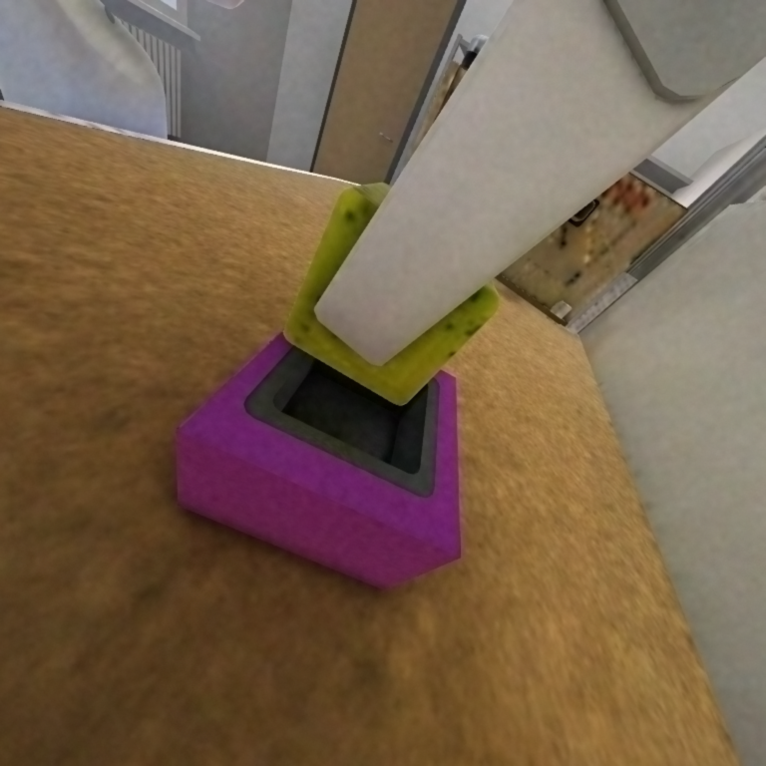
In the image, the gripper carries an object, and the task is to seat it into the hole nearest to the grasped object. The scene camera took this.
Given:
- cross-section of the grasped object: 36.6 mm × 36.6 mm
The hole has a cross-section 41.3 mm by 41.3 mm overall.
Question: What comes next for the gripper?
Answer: Swing the object's top 5° left, pivoting on its lower end. Move the object 9.1 mm right and 8.3 mm toward the camera. Then push it straight in.
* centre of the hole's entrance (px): [366, 390]
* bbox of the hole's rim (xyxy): [267, 327, 429, 478]
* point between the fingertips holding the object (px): [369, 305]
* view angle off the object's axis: 58°
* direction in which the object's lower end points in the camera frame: [-0.52, 0.62, 0.58]
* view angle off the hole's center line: 49°
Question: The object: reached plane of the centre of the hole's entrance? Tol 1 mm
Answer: no
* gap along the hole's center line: 7.7 mm
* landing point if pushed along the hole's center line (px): [349, 361]
